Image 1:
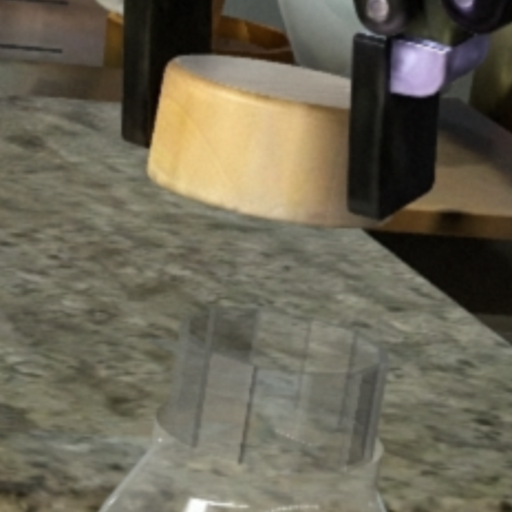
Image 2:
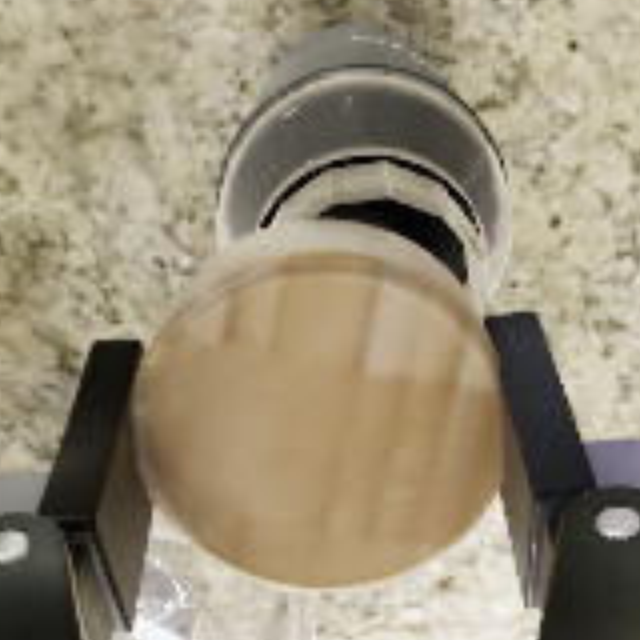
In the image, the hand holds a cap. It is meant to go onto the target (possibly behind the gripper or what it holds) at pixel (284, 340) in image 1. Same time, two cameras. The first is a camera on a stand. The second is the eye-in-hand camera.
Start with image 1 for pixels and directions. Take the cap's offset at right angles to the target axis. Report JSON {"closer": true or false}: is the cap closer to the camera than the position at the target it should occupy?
{"closer": false}
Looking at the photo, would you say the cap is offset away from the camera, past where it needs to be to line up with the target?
Yes
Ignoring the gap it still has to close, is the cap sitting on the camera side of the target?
No
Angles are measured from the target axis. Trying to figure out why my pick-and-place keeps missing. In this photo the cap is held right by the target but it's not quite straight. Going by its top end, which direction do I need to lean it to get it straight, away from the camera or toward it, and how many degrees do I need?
Toward the camera, 3°
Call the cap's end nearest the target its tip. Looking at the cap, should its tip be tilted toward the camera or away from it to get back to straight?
away
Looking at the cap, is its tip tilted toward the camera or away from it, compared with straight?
toward
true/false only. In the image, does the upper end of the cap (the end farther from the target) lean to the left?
false
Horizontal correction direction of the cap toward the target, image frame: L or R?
R
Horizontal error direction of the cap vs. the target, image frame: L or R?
L
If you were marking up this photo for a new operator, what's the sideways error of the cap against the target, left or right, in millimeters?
Left, 7.7 mm
